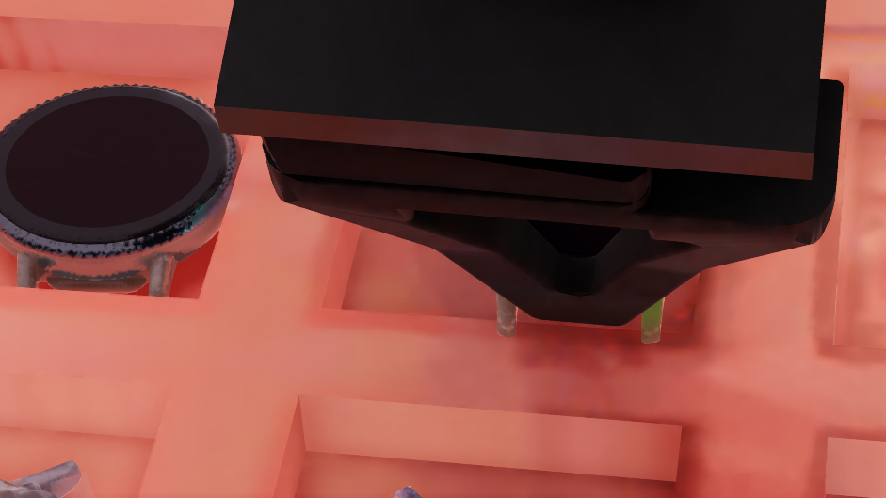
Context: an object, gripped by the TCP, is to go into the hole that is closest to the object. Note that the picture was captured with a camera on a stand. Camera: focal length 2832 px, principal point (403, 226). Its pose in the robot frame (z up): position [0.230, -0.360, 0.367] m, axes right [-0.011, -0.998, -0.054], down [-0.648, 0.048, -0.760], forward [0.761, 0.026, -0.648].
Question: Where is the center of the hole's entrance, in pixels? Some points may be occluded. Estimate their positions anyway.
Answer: (531, 176)
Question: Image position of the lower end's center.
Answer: (588, 194)
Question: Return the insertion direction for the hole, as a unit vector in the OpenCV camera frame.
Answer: [0.05, 0.76, 0.65]
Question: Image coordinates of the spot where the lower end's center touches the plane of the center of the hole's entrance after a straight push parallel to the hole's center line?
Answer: (588, 253)
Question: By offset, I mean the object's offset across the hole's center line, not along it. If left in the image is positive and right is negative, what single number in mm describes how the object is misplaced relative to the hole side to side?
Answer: -8.5 mm
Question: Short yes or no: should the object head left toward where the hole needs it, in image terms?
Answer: Yes
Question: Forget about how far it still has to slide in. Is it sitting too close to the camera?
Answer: Yes
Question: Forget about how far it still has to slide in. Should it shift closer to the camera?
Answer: No
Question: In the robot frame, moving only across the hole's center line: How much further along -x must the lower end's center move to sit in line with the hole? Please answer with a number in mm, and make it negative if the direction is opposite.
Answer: -19.0
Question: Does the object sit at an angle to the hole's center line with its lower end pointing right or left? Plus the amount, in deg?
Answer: Right, 1°
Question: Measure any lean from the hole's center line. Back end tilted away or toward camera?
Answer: toward
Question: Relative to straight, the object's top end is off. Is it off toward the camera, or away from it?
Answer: toward
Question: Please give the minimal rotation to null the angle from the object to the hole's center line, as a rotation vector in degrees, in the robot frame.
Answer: [2, 20, 0]
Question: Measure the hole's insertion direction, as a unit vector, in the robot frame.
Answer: [0.00, 0.00, -1.00]
